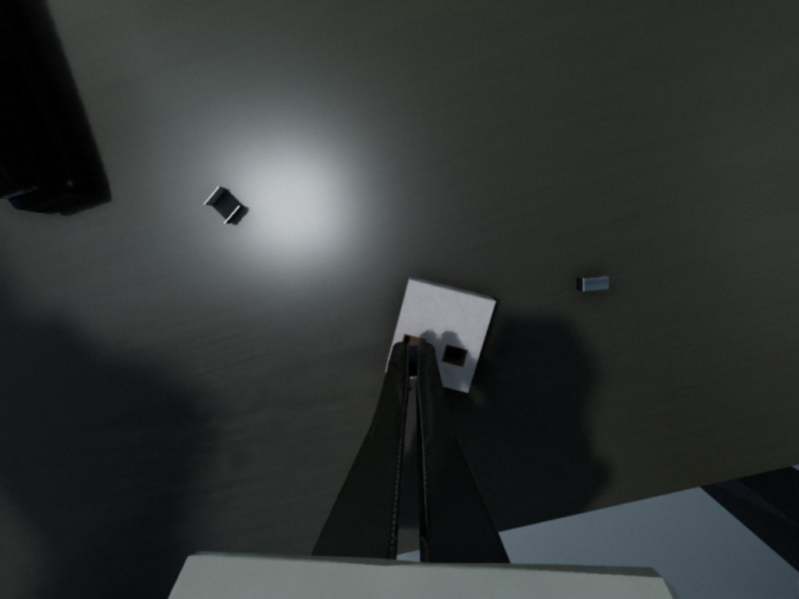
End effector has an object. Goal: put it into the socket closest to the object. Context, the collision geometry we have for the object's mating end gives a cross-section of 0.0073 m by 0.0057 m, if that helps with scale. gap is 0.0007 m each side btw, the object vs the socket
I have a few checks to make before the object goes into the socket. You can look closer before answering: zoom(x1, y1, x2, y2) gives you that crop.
zoom(350, 300, 450, 400)
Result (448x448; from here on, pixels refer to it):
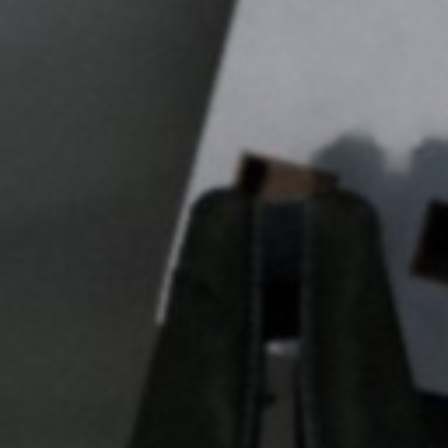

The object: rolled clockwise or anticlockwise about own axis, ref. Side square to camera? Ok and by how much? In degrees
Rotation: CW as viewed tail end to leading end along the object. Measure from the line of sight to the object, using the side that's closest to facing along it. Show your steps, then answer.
Across its leading end, its midline runs from (240, 233) to (324, 221)
Square to the camera, that would run from (239, 226) to (324, 228)
So it's rolled about 11° anticlockwise
Answer: Anticlockwise, 11°

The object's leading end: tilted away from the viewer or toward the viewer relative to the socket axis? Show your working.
If it were straight, the object would be seen about 18° from end-on
It's seen about 33° from end-on
Its tail end leans 33 - 18 = 15° away from the viewer, so its leading end points toward the viewer
Answer: Toward

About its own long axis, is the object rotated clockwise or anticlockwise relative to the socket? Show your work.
Across its leading end, its midline runs from (240, 233) to (324, 221)
Matched to the socket, that would run from (240, 217) to (323, 236)
So it's rolled about 25° anticlockwise
Answer: Anticlockwise

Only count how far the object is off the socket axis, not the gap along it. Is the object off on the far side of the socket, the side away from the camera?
No

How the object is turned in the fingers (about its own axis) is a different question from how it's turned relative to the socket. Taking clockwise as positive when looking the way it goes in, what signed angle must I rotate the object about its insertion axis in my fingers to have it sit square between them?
12°

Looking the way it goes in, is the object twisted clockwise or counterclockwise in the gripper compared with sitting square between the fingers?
It's twisted counterclockwise in the gripper.
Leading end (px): (282, 227)
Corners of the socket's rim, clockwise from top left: (246, 156), (333, 178), (314, 246), (228, 224)
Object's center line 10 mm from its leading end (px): (281, 295)
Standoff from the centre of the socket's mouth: 17.9 mm
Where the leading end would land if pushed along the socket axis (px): (281, 169)
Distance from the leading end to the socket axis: 3.3 mm
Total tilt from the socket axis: 15°
